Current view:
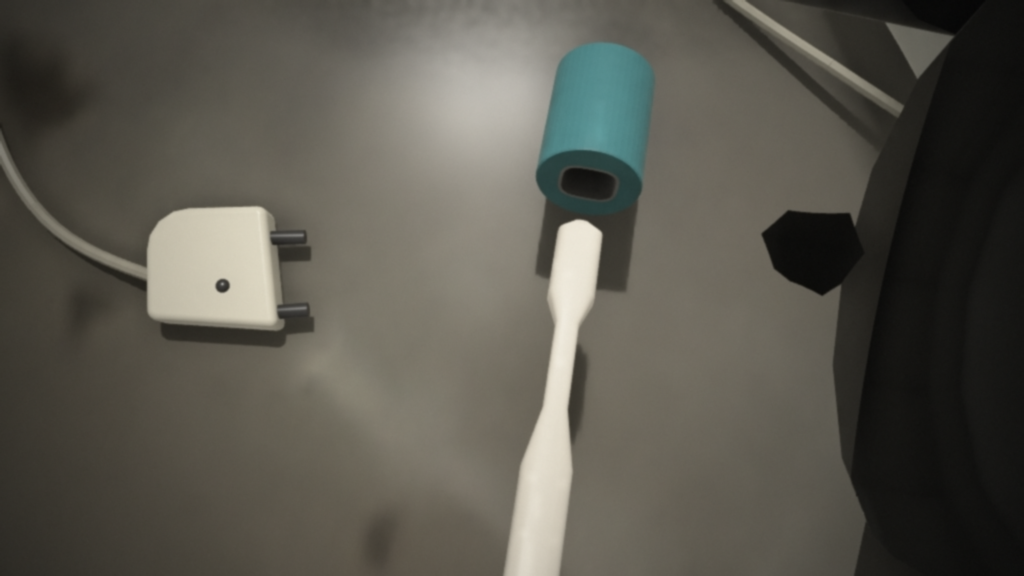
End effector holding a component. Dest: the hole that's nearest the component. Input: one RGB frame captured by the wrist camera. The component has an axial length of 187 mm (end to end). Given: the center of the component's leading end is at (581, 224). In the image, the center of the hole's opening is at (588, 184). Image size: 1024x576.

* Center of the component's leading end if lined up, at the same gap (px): (579, 234)
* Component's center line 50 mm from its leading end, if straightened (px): (553, 393)
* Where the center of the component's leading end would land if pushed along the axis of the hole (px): (589, 173)
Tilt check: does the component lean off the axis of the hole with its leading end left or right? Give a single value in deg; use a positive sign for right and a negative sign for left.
-1
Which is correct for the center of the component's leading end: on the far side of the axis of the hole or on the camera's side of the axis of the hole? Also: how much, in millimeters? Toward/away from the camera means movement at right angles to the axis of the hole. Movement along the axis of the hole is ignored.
Camera's side, 5.2 mm
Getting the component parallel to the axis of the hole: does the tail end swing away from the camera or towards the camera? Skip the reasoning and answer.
Away
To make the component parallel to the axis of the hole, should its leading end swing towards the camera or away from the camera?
Towards
